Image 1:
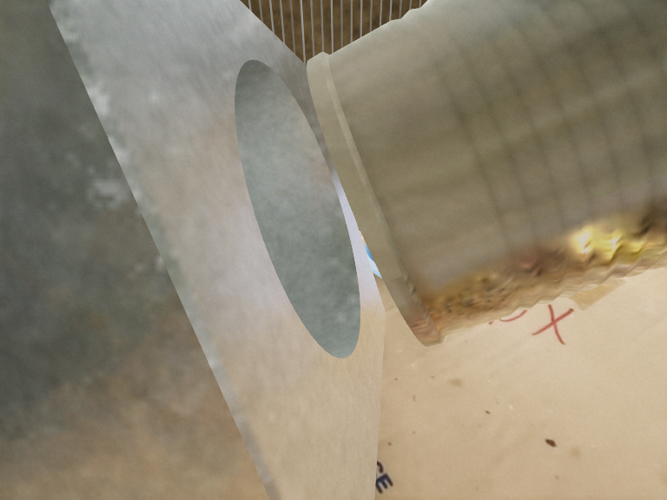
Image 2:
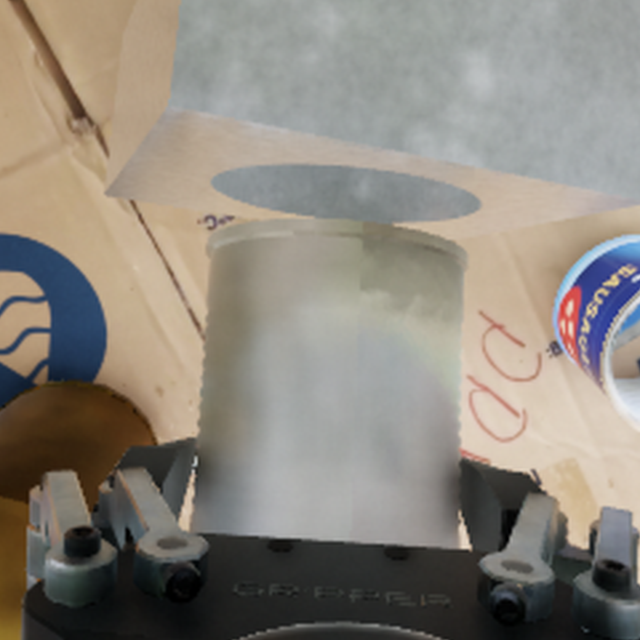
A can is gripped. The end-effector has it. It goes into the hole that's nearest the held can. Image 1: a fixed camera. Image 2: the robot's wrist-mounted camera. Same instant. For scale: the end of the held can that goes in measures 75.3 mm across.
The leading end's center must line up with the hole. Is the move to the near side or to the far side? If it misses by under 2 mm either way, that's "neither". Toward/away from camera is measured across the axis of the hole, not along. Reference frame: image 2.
near side

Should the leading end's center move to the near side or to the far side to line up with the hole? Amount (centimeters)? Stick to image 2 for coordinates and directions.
0.3 cm to the near side

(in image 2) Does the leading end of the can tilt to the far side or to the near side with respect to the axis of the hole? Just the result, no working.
far side

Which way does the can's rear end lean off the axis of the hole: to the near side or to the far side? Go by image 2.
near side

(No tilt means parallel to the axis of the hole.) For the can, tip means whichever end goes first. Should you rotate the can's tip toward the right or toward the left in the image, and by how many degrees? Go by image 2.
Toward the right, 1.6°

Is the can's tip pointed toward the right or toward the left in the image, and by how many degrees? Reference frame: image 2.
Toward the left, 1.6°
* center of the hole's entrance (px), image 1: (315, 210)
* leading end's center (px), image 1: (376, 203)
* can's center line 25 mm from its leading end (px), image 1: (472, 162)
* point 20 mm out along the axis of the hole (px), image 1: (387, 186)
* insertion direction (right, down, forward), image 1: [-0.93, 0.27, 0.23]
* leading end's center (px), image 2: (336, 253)
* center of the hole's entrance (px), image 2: (344, 197)
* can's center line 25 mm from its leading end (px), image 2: (330, 338)
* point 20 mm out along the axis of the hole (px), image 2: (338, 266)
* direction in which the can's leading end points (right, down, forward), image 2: [0.07, -0.98, 0.20]
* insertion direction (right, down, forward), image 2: [0.10, -0.99, 0.10]
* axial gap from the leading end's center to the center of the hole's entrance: 1.6 cm
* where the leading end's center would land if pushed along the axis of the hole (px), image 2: (341, 199)
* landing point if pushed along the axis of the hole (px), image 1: (319, 221)
